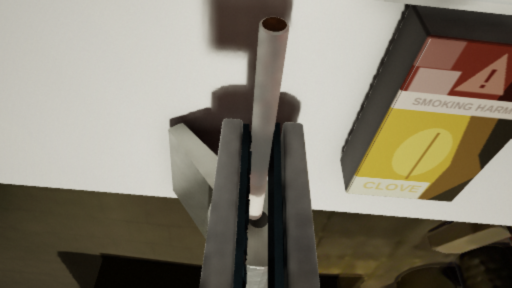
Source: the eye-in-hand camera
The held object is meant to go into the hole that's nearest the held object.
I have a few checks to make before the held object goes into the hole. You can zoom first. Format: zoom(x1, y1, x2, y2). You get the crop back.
zoom(210, 150, 310, 250)
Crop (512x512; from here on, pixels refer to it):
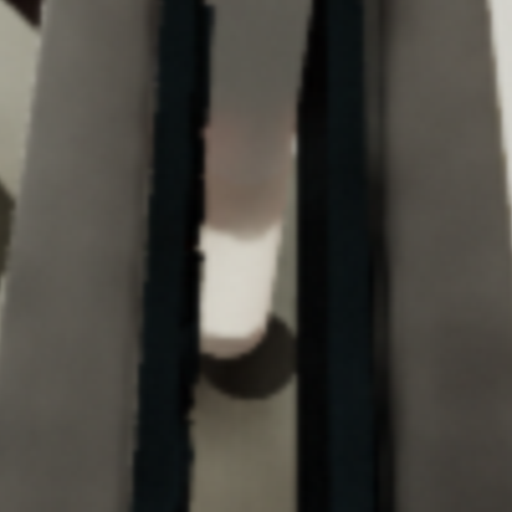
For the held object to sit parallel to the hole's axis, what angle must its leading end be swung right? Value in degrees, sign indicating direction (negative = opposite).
-3
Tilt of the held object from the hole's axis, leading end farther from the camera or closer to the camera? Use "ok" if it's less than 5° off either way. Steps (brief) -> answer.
If it were straight, the held object would be seen about 31° from end-on
It's seen about 28° from end-on
Its tail end leans 31 - 28 = 3° closer to the camera, so its leading end points farther from the camera
Final answer: ok
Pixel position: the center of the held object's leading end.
[224, 320]
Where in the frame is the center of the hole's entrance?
[246, 351]
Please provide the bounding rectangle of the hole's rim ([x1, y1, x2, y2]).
[193, 305, 299, 400]
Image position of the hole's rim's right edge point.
[298, 365]
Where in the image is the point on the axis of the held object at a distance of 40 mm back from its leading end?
[257, 22]
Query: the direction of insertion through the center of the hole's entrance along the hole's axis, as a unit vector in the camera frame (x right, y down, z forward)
[-0.13, 0.66, 0.74]
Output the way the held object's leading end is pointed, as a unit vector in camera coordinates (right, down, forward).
[-0.06, 0.62, 0.78]
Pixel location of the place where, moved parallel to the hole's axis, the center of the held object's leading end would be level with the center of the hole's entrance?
[219, 342]
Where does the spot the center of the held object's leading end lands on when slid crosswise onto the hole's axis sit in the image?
[252, 329]
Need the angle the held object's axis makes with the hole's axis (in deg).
5°
